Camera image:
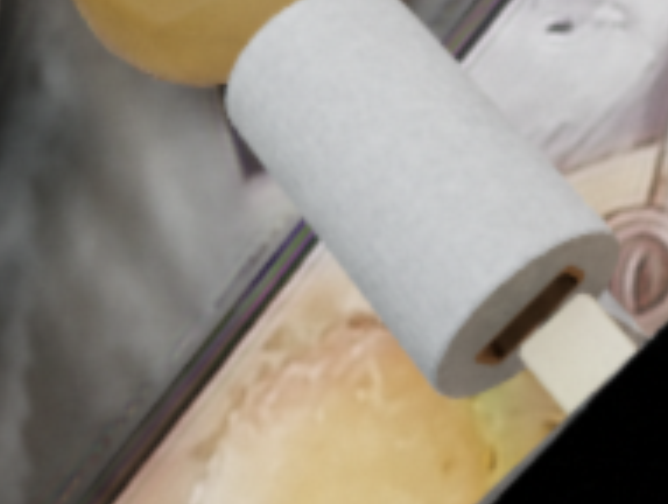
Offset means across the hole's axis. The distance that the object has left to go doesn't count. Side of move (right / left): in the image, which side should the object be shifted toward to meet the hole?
Left

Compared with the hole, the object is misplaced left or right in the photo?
Right

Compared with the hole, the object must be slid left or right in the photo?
Left
